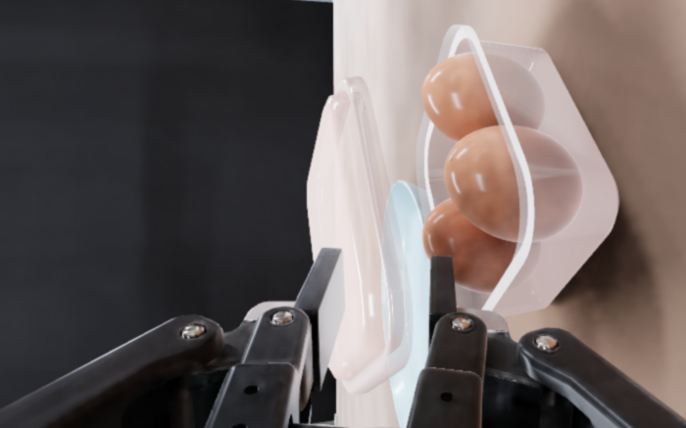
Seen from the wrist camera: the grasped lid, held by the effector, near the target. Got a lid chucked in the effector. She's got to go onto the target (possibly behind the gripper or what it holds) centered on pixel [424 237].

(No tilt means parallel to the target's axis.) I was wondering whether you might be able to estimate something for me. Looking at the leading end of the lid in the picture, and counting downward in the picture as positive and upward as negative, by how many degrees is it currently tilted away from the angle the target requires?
-3°

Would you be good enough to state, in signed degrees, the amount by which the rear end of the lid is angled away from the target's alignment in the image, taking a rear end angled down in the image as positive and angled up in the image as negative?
+3°

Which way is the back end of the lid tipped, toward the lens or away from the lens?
Toward the lens

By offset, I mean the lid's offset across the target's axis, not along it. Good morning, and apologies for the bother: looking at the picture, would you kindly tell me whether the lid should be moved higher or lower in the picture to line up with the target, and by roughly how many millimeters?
Lower, by 1.7 mm
